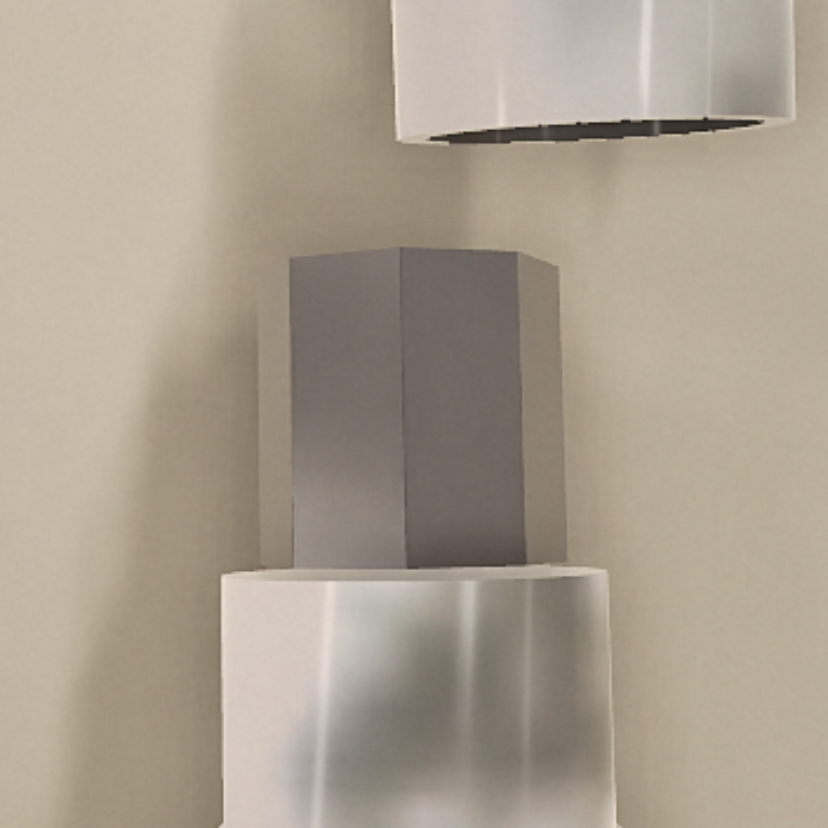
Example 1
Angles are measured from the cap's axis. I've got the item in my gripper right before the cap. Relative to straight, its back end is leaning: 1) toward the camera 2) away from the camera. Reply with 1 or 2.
1

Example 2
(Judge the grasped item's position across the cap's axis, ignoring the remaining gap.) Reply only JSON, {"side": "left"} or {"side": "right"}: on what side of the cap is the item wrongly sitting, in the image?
{"side": "left"}

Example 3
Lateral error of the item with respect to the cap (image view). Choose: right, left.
Left

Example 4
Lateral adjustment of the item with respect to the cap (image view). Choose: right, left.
Right
